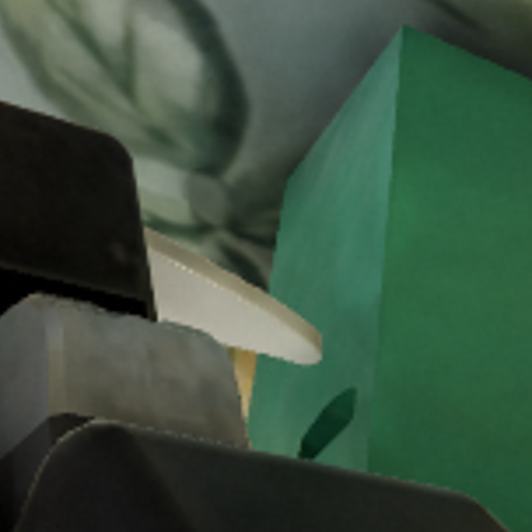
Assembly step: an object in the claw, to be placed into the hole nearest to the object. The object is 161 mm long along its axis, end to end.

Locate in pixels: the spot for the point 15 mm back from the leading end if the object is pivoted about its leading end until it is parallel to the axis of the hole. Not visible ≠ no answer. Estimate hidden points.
(189, 293)

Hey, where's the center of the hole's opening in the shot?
(326, 425)

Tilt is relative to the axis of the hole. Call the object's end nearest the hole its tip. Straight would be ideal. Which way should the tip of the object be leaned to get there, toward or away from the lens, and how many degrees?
Toward the lens, 11°

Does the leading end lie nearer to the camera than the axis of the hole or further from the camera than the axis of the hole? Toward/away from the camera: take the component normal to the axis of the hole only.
nearer

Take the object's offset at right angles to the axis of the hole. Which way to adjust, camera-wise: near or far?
Far.

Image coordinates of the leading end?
(317, 351)

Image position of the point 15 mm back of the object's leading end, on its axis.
(197, 294)

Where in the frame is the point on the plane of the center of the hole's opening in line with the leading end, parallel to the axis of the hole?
(363, 371)

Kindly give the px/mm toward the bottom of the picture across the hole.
9.6

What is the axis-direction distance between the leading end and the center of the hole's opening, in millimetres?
5 mm
